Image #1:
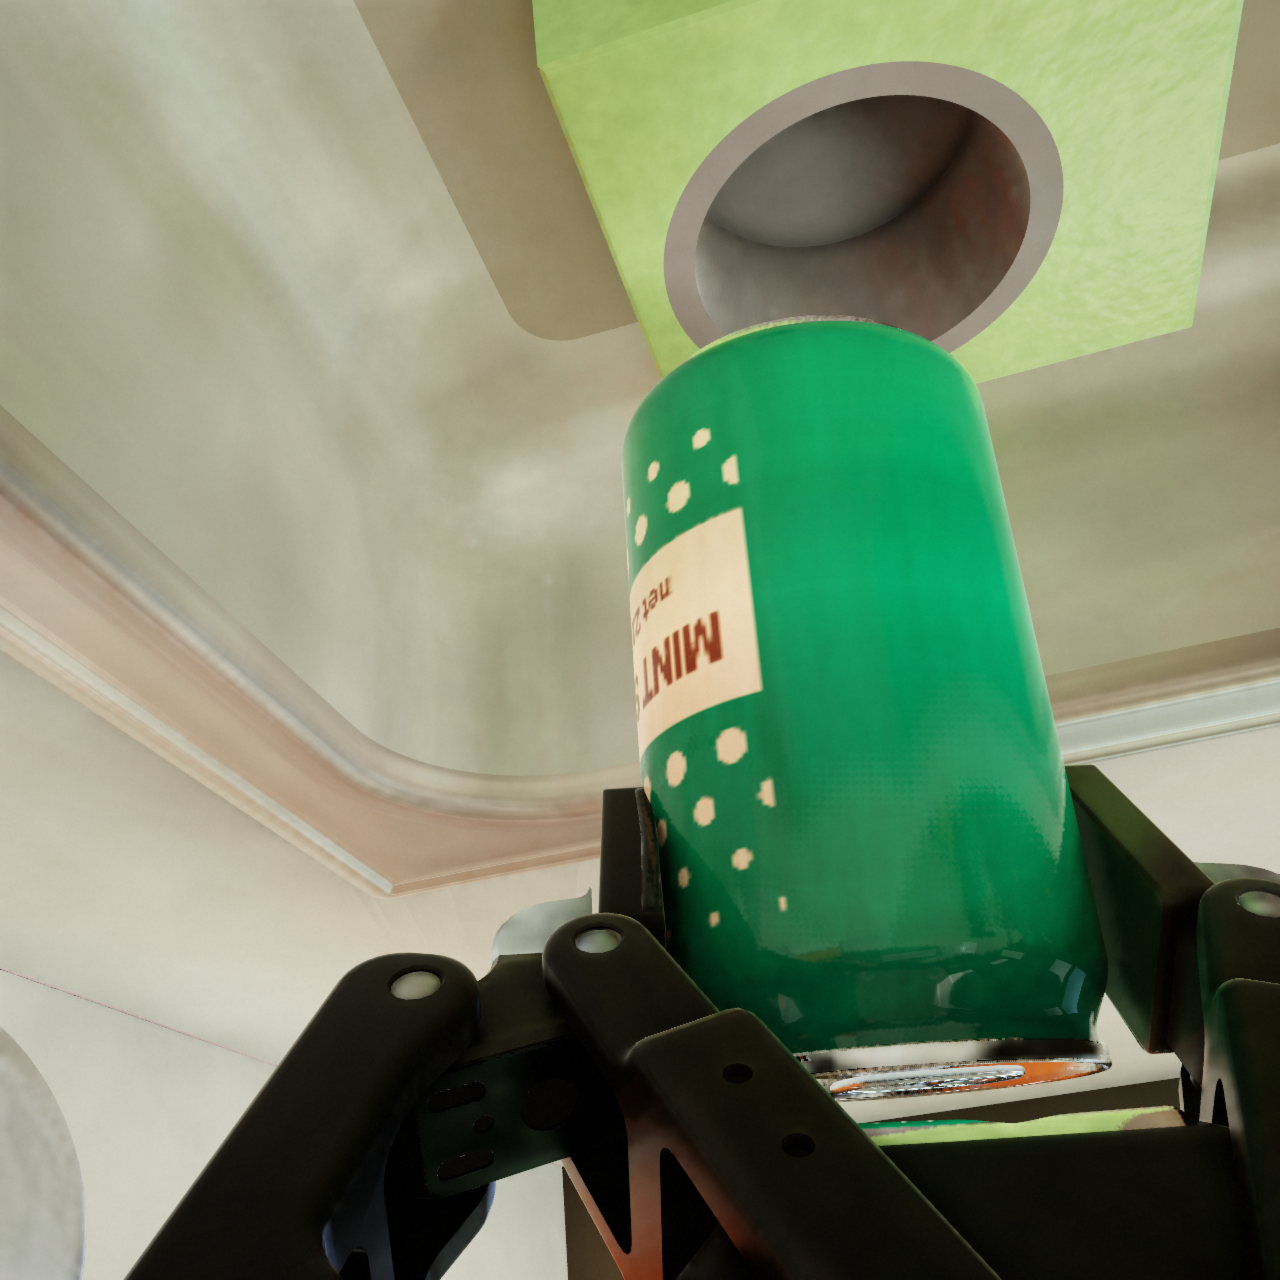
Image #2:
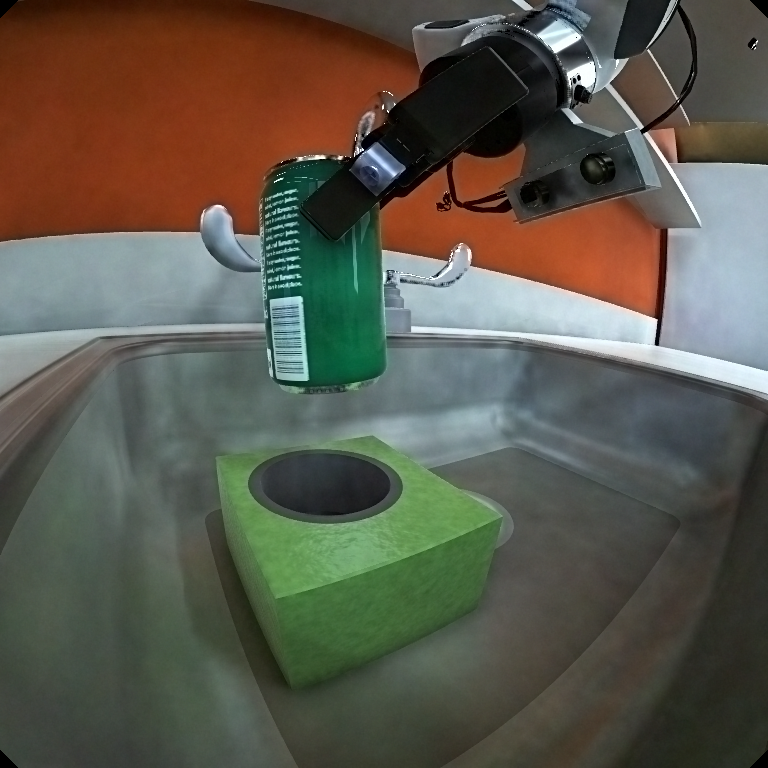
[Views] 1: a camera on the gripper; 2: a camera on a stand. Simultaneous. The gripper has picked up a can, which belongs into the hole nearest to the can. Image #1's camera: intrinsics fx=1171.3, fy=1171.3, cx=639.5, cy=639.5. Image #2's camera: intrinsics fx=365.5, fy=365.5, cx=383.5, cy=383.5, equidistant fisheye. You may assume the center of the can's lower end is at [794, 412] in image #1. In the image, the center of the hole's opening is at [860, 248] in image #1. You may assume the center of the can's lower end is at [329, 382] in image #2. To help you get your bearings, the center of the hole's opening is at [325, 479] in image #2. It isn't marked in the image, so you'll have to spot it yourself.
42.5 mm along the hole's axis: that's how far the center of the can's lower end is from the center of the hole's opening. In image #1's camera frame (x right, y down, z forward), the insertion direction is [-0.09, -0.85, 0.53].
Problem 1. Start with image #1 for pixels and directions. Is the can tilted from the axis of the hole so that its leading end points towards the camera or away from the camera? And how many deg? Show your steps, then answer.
Leading end at [794, 412]
50 mm back along its center line: [835, 695]
If it were straight, that would be at [852, 677]
The difference has a component of 16.9 px away from the camera
At about 3.33 px/mm, that's 16.9 / 3.33 = 5.1 mm
Its rear end leans asin(5.1 / 50) = 6° that way, so its leading end points towards the camera
Answer: Towards, 6°
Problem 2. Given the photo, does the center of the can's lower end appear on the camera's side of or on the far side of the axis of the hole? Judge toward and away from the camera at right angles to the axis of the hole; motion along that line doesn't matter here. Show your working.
Image #1: leading end at [794, 412], hole at [860, 248]
Image #2: leading end at [329, 382], hole at [325, 479]
Let g be the gap along the axis, d the offset away from image #1's camera, and s the offset to the right in image #1
s ≈ -17.6 mm
In image #1 it looks 20.7 mm out along the axis: 0.67 g + 0.74 d + 0.04 s = 20.7
In image #2 it looks 47.0 mm out along the axis: 0.88 g - 0.21 d - 0.42 s = 47.0
Solving: g = 42.7 mm, d = -9.7 mm
Answer: Camera's side
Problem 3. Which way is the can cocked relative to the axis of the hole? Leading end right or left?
Right
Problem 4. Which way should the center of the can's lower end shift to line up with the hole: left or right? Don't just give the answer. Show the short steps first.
Leading end at [794, 412], hole at [860, 248]
Gap along the axis ≈ 42.5 mm
Pushed straight in, it lands at [756, 238]
Its miss has a component of 98.5 px left
Scale that way ≈ 5.59 px/mm
Offset = 98.5 / 5.59 = 17.6 mm
Answer: Right
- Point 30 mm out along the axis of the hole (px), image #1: [894, 365]
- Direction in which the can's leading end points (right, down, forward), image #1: [-0.06, -0.90, 0.42]
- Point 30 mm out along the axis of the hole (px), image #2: [326, 420]
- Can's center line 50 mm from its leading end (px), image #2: [322, 280]
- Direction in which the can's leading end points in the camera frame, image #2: [0.05, 0.97, 0.22]
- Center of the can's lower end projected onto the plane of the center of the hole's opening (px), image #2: [327, 461]
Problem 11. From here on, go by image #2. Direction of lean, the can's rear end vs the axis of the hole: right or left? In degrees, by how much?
Left, 7°
